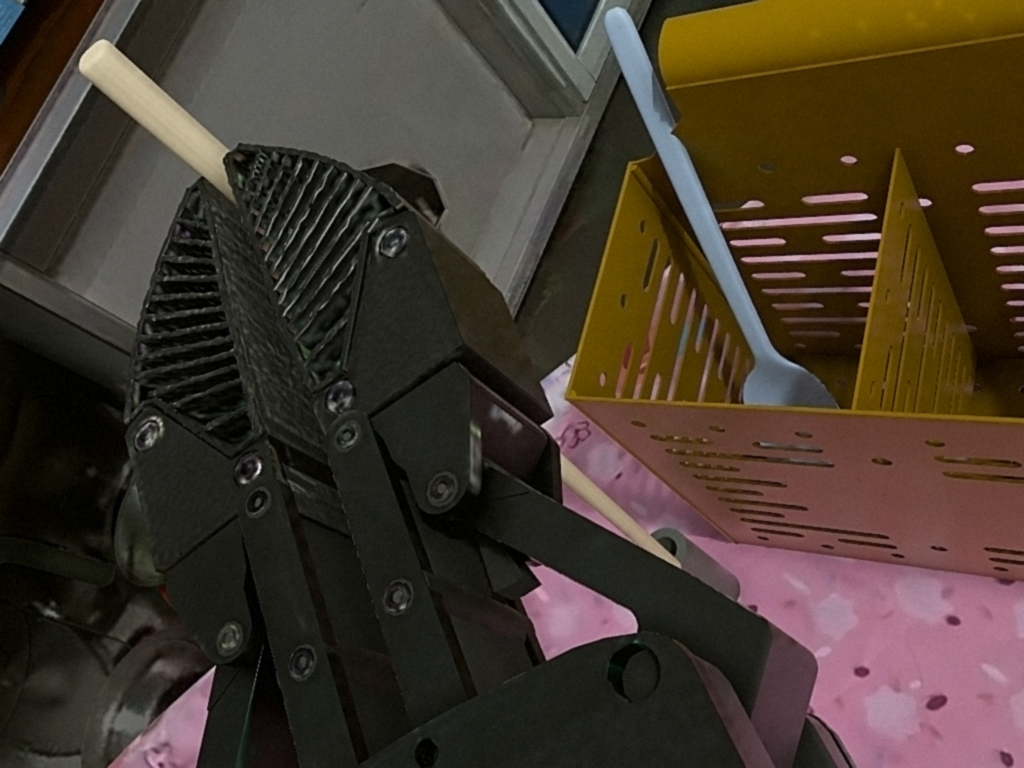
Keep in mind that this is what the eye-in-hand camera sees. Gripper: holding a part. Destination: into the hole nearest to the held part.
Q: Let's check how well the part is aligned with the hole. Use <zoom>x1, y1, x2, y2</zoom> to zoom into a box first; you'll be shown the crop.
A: <zoom>620, 520, 730, 630</zoom>
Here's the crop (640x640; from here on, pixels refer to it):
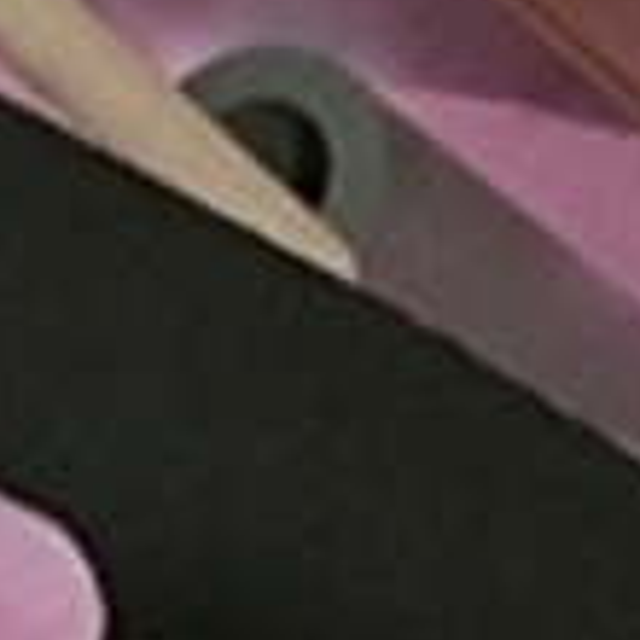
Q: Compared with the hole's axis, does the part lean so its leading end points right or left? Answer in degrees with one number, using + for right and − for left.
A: 2.4
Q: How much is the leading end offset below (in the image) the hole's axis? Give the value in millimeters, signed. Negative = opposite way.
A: 7.0
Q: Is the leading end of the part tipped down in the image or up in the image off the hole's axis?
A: Down
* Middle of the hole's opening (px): (257, 173)
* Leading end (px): (326, 282)
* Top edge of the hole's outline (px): (251, 98)
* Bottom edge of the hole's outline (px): (263, 249)
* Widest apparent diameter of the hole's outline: 158 px
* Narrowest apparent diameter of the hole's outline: 140 px
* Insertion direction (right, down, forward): [0.51, 0.41, 0.75]
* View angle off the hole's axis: 28.7 degrees
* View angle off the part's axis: 34.2 degrees
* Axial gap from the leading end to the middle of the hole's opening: 0.5 mm
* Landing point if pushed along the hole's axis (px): (330, 285)
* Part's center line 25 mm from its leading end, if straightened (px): (136, 148)
